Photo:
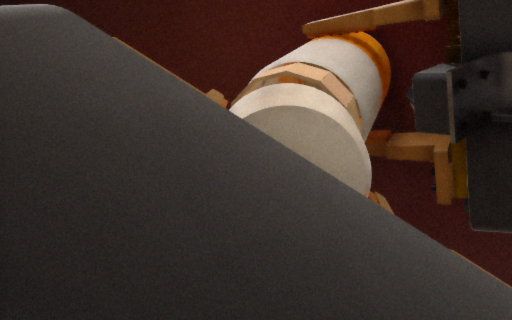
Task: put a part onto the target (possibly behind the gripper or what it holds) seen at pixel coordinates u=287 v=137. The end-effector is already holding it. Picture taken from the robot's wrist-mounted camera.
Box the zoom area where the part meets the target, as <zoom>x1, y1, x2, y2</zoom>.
<zoom>140, 0, 430, 290</zoom>
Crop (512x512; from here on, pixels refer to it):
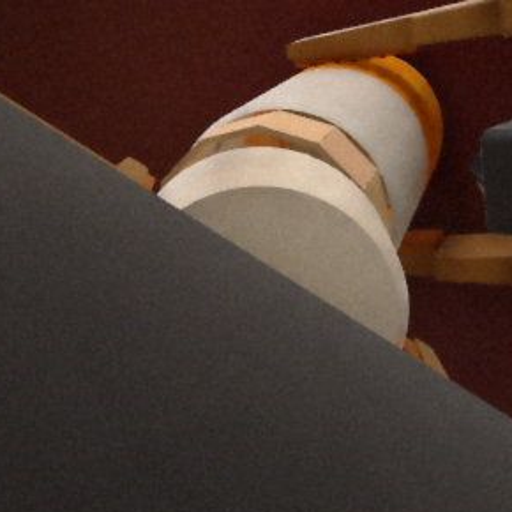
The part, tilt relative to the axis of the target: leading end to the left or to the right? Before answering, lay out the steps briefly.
Leading end at [259, 278]
10 mm back along its center line: [259, 295]
If it were straight, that would be at [245, 295]
The difference has a component of 13.7 px to the right
At about 5.27 px/mm, that's 13.7 / 5.27 = 2.6 mm
Its back end leans asin(2.6 / 10) = 15° that way, so its leading end points to the left
Answer: Left
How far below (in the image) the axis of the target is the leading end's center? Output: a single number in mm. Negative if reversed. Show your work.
Leading end at [259, 278], target at [260, 242]
Gap along the axis ≈ 10.8 mm
Pushed straight on, it lands at [273, 261]
Its miss has a component of 17.0 px toward the bottom of the picture
Scale that way ≈ 4.67 px/mm
Offset = 17.0 / 4.67 = 3.6 mm
Answer: 3.6
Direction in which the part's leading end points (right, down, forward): [0.06, -0.33, 0.94]
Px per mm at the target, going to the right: 4.8
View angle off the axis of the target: 23°
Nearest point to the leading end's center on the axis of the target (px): [245, 258]
